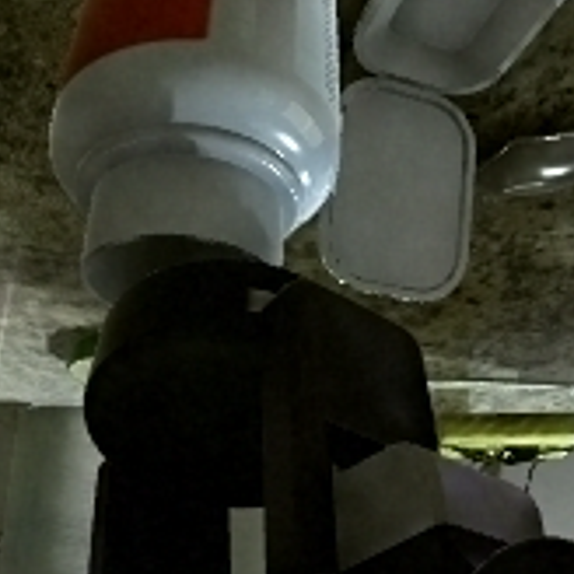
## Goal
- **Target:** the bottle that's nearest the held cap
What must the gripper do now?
Tilt the held cap's tail end 2° right and 22° farther from the camera, pivoting on its leading end. Move the held cap 8.9 mm left. Then guide it straight on.
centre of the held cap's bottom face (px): (232, 360)
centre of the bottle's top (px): (179, 285)
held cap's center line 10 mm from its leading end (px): (227, 412)
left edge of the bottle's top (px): (79, 277)
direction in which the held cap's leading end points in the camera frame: [0.05, -0.71, 0.71]
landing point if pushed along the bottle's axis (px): (236, 289)
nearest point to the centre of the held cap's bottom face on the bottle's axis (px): (172, 356)
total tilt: 22°
